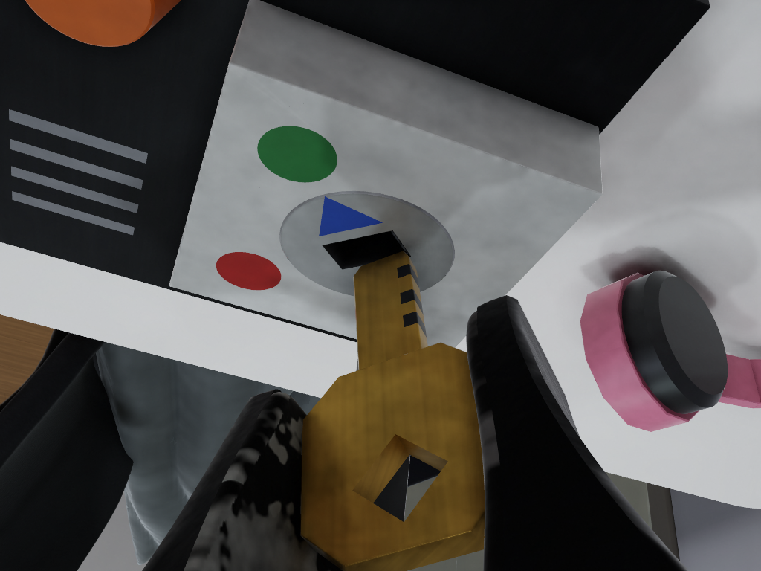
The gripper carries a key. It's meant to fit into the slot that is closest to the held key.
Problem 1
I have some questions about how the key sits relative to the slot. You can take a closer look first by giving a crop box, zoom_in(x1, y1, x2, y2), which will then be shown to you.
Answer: zoom_in(250, 220, 520, 490)
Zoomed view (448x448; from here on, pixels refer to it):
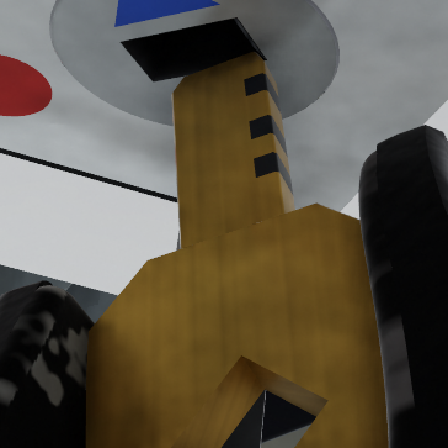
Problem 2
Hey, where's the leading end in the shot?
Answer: [222, 70]
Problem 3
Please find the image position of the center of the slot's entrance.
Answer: [193, 50]
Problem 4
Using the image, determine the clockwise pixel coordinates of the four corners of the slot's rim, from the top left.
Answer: [128, 44], [233, 22], [258, 57], [155, 77]
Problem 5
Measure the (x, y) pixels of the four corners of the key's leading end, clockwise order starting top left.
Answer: [175, 74], [257, 44], [268, 65], [187, 94]
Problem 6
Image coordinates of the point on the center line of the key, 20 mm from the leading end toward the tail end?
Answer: [236, 213]
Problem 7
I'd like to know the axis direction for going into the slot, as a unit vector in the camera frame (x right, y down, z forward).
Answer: [0.11, -0.82, 0.56]
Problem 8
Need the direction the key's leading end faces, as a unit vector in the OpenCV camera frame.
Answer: [-0.06, -0.67, 0.74]
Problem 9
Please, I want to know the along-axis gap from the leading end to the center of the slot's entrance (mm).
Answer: 2.4
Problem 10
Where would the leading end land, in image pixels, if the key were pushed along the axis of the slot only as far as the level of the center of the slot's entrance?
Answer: [224, 51]
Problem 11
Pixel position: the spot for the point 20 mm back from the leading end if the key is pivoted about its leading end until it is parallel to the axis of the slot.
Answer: [198, 243]
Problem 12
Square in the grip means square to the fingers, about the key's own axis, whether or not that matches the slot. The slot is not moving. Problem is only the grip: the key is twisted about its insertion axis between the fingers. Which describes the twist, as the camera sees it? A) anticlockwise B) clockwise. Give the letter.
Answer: B
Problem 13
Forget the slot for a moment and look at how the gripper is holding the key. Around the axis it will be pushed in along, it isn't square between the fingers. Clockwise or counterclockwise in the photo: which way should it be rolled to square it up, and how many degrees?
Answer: counterclockwise, 4 degrees
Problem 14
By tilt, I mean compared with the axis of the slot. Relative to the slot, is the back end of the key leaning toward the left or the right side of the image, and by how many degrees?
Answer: Toward the right side, 9 degrees
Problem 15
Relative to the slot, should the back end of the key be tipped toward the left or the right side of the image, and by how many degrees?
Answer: Toward the left side, 9 degrees
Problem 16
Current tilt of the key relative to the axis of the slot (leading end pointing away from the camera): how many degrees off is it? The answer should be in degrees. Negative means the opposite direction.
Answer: 15
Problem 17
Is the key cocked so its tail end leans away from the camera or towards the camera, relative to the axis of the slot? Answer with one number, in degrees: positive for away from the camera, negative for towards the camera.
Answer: -15
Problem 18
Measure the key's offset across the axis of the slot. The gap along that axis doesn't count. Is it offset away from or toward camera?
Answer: Toward
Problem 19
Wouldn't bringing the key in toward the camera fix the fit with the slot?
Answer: No
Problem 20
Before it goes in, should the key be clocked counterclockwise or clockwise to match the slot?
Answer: counterclockwise
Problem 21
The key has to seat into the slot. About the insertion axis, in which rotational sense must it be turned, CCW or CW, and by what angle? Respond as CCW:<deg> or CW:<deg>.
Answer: CCW:2
